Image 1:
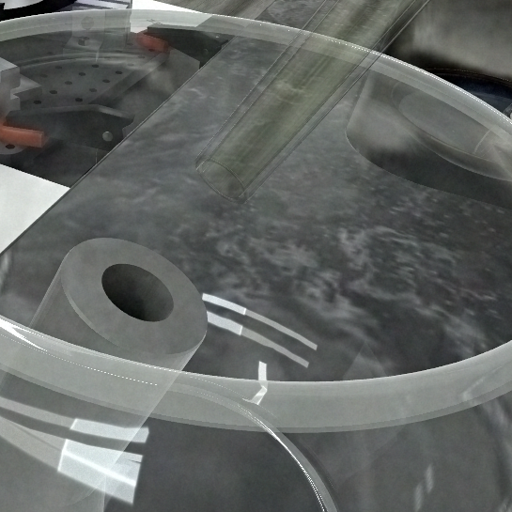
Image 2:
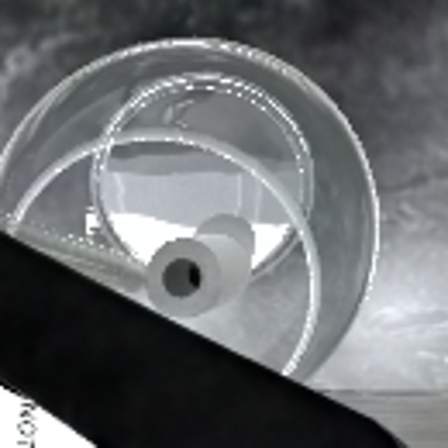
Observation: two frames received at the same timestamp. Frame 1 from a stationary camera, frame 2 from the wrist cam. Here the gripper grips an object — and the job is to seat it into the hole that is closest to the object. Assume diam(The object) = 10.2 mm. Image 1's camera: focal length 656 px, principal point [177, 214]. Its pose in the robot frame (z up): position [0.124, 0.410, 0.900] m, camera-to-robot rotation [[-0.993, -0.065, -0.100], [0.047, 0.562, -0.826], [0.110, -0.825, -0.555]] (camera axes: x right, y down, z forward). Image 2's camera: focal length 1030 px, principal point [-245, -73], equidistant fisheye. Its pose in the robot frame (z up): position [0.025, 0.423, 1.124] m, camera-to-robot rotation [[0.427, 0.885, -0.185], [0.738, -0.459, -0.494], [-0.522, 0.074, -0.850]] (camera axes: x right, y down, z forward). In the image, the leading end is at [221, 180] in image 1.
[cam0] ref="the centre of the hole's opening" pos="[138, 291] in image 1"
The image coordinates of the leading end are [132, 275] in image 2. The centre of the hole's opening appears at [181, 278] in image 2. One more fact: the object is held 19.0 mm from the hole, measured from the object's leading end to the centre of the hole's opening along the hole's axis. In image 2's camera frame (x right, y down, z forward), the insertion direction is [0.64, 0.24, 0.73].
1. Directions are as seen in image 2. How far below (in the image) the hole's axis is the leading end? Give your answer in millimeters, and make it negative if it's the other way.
-3.4

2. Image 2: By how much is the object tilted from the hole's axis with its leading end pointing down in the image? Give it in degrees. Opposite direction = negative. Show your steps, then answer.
Leading end at [132, 275]
50 mm back along its center line: [68, 257]
If it were straight, that would be at [65, 285]
The difference has a component of 26.8 px up in the image
At about 4.06 px/mm, that's 26.8 / 4.06 = 6.6 mm
Its back end leans asin(6.6 / 50) = 8° that way, so its leading end points down in the image
Answer: +8

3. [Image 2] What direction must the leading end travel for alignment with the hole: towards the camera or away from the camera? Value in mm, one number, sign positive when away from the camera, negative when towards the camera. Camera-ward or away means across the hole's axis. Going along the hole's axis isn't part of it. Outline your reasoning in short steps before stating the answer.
Image 2: leading end at [132, 275], hole at [181, 278]
Image 1: leading end at [221, 180], hole at [138, 291]
Let g be the gap along the axis, d the offset away from image 2's camera, and s the offset downward in image 2
s ≈ -3.4 mm
In image 2 it looks 13.8 mm out along the axis: 0.29 g + 0.96 d + 0.02 s = 13.8
In image 1 it looks 20.8 mm out along the axis: 0.8 g + 0.59 d - 0.1 s = 20.8
Solving: g = 19.2 mm, d = 8.6 mm
Answer: -8.6

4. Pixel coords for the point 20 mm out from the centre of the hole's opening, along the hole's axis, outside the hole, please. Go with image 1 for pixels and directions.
[199, 191]

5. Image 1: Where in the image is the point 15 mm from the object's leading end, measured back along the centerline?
[285, 105]

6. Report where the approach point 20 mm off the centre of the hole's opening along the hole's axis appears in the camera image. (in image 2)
[162, 282]

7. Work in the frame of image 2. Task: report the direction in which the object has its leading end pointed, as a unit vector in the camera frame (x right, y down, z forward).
[0.62, 0.37, 0.69]

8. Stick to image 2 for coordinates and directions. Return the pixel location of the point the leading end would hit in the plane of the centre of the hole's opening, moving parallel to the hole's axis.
[153, 271]

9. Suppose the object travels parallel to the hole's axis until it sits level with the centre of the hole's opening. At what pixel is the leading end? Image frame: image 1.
[165, 269]
